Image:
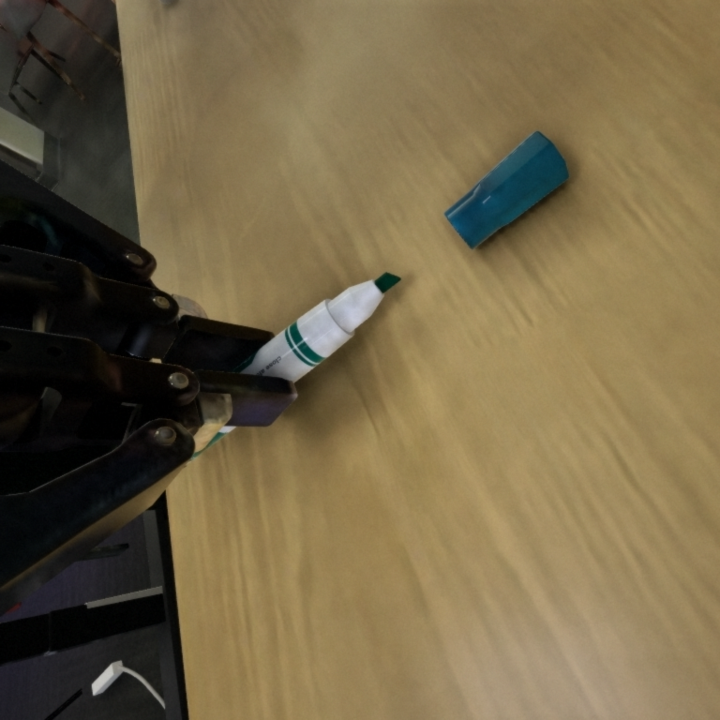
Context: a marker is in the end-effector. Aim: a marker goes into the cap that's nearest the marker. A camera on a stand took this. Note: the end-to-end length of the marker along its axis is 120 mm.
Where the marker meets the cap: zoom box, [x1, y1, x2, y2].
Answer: [350, 180, 520, 350]
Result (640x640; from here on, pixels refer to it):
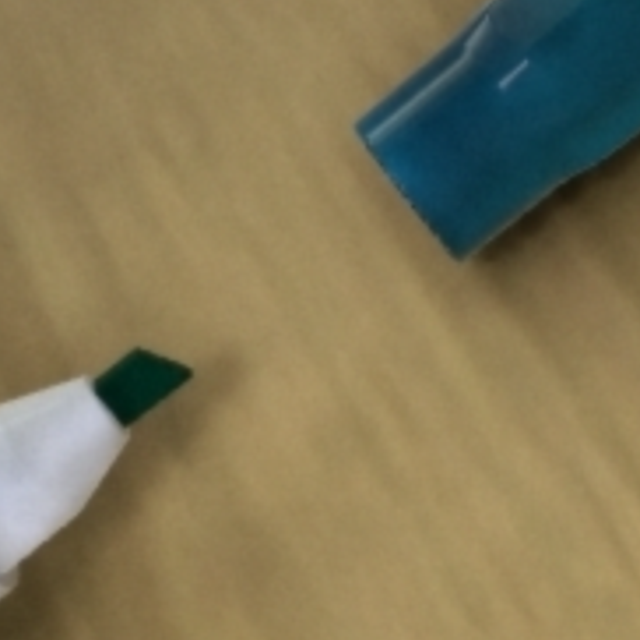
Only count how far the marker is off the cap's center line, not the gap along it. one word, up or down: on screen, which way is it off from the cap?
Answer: up
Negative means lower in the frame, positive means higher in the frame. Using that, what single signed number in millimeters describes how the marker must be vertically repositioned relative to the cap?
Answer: -1.4 mm
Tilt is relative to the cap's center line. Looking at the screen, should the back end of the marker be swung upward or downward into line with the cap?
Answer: downward
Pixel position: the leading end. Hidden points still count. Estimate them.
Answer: [182, 360]
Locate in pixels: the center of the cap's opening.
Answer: [404, 196]
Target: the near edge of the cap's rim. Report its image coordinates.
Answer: [406, 195]
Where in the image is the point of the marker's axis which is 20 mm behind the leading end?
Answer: [8, 495]
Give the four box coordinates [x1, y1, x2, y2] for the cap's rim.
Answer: [356, 133, 452, 258]
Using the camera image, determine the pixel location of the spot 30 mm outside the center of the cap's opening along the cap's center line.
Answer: [130, 424]
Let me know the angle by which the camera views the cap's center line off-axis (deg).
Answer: 89°
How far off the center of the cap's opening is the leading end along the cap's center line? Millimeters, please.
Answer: 22.7 mm
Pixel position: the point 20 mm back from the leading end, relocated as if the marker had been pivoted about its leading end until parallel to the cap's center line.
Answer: [13, 502]
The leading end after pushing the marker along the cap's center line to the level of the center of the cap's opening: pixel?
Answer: [394, 182]
